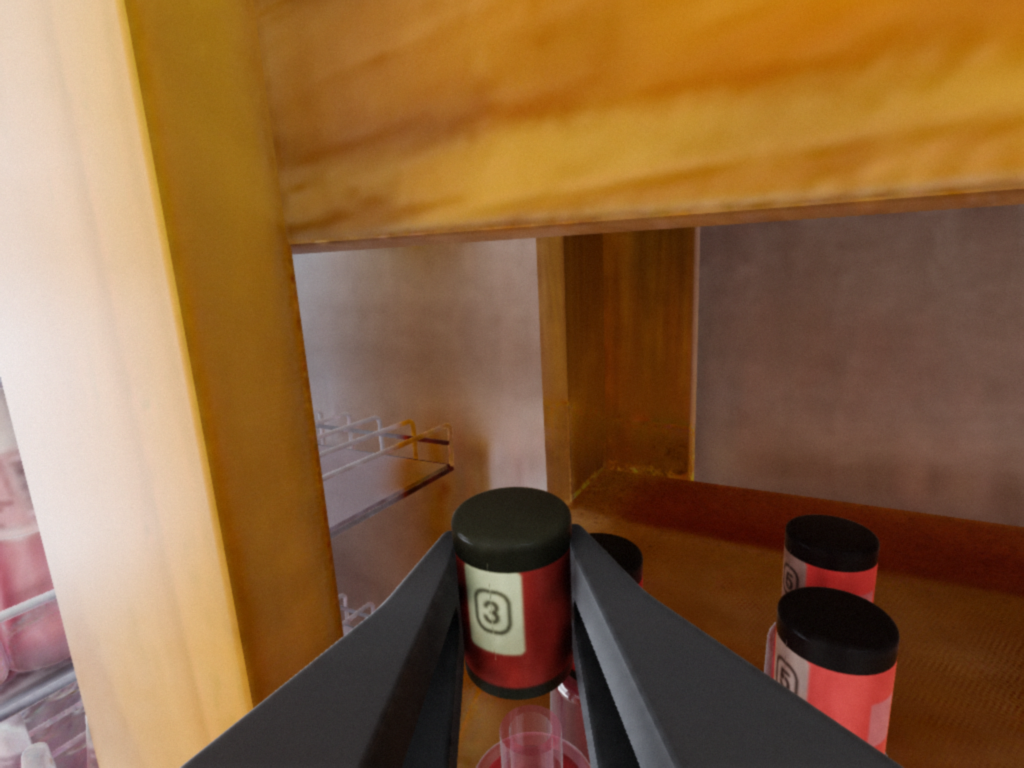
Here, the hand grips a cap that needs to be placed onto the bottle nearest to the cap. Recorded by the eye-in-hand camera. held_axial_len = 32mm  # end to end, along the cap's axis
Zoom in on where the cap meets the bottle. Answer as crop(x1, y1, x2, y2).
crop(350, 388, 730, 768)
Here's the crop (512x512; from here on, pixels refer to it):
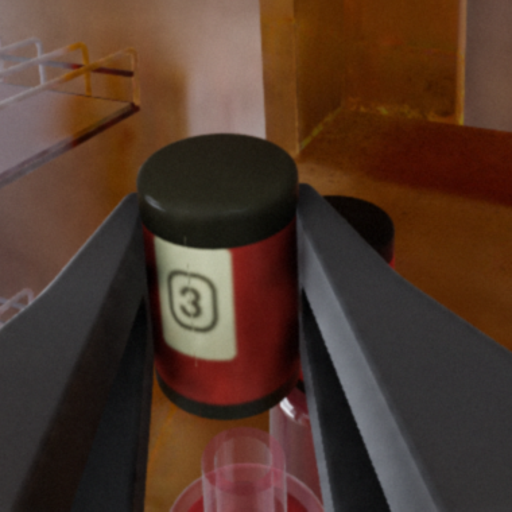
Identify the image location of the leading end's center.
(228, 360)
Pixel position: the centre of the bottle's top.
(243, 459)
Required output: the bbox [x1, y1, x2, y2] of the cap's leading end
[154, 311, 301, 419]
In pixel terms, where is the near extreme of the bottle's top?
(245, 495)
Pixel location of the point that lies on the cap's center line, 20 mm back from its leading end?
(221, 242)
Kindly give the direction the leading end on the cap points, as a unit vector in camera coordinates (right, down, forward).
[0.05, 0.96, 0.27]
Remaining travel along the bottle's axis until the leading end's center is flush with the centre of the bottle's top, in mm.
18.9 mm
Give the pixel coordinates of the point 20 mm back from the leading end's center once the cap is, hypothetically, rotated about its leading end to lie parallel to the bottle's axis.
(221, 237)
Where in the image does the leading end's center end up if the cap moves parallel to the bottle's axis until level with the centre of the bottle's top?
(233, 468)
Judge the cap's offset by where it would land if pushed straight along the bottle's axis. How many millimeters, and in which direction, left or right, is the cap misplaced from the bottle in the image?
1.5 mm, left
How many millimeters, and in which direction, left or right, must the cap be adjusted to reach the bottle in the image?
1.5 mm, right
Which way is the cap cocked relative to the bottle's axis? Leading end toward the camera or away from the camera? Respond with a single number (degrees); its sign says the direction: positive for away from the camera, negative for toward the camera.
3.2
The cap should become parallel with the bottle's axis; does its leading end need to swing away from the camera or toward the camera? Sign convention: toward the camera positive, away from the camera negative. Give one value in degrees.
3.2
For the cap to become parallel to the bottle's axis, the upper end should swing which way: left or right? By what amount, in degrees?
0.4 deg right
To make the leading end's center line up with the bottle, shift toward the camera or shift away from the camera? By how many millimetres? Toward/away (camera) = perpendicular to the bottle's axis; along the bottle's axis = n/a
1.5 mm away
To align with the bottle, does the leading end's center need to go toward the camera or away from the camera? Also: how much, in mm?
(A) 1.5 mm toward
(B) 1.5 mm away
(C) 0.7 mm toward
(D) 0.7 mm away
B
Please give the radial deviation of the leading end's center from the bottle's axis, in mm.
2.2
